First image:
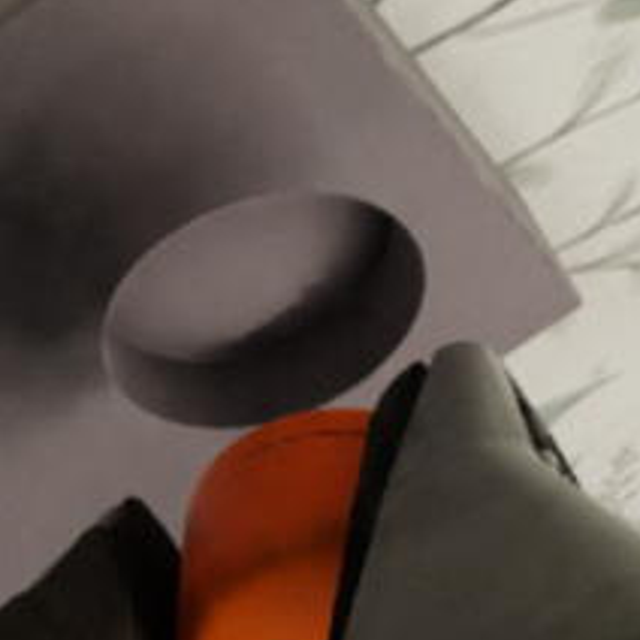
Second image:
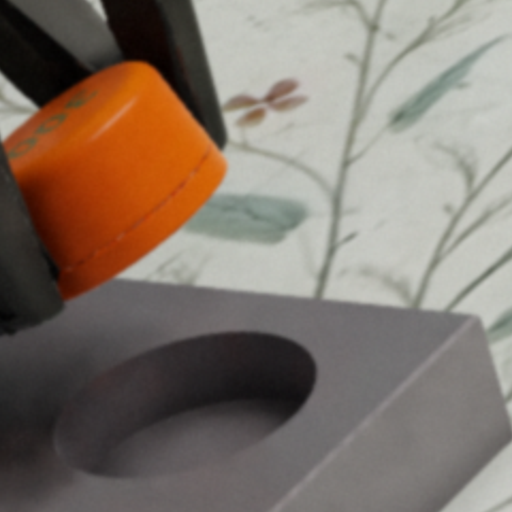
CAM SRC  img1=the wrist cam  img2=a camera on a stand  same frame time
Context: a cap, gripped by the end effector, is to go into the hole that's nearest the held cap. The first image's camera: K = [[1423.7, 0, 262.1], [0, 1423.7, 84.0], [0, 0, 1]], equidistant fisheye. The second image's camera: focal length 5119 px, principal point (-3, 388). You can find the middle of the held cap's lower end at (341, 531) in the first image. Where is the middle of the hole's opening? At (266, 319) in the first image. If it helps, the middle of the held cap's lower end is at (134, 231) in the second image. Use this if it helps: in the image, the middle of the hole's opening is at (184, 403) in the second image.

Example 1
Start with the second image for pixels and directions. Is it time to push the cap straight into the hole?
No. Swing the cap's tail end 19° right and 12° closer to the camera, pivoting on its leading end. Then guide it straight in.
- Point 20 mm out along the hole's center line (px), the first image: (319, 460)
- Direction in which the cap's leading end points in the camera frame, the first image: [0.03, -0.39, 0.92]
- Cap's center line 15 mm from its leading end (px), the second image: (65, 141)
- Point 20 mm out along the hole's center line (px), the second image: (142, 274)
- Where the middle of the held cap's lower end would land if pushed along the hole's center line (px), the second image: (191, 408)
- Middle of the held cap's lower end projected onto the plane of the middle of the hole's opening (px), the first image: (268, 332)
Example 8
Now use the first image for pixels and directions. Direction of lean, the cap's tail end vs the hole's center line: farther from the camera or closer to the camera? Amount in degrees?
Closer, 19°
